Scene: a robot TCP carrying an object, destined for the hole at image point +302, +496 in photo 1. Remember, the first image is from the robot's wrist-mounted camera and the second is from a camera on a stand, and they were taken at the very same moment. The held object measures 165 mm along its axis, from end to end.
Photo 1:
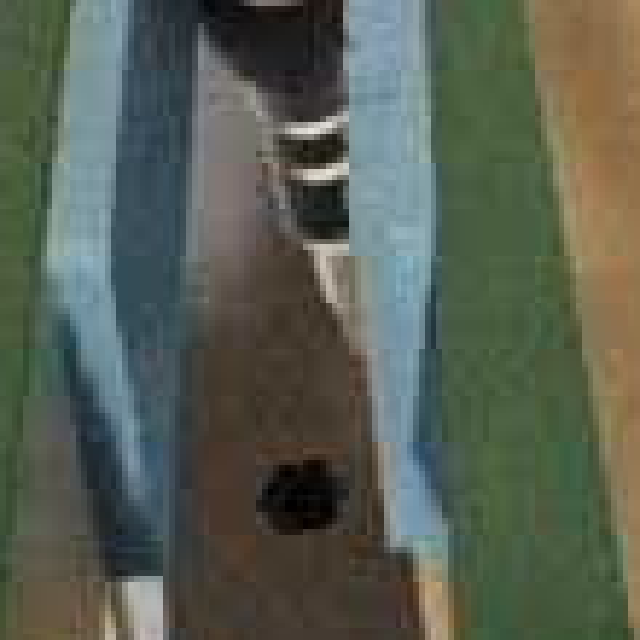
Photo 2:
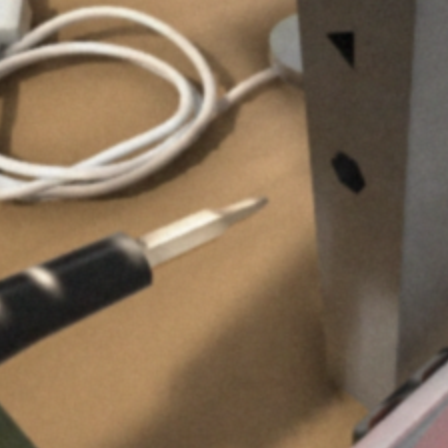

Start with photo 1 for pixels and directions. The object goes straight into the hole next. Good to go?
Not yet. Tilt the object's back end 11° to the far side, pivoting on its leading end. Shift the object 6.6 mm left and 3.1 mm to the near side. Then guide it straight in.
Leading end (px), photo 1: [368, 357]
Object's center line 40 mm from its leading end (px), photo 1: [294, 12]
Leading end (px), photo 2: [266, 199]
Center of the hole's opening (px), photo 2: [347, 172]
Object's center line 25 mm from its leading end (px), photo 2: [74, 286]
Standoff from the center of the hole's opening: 8.6 mm
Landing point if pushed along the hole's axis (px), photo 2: [315, 168]
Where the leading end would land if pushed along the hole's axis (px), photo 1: [384, 439]
